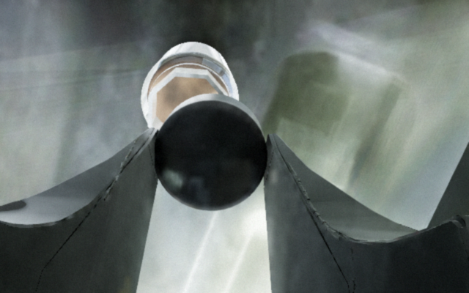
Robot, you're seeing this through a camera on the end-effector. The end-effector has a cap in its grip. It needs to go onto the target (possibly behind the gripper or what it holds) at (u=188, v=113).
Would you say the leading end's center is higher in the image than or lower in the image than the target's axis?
Lower
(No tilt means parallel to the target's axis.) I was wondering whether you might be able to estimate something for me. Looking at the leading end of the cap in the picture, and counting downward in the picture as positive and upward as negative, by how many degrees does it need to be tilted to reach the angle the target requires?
-3.9°
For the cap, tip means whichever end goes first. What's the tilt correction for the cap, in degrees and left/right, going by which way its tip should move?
3.6° left
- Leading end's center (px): (212, 145)
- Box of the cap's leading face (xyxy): [160, 93, 263, 193]
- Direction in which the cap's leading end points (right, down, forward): [-0.01, -0.22, 0.97]
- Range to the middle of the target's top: 16.4 cm
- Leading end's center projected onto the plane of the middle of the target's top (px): (211, 138)
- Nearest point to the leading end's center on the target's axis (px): (188, 118)
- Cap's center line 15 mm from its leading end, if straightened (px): (213, 158)
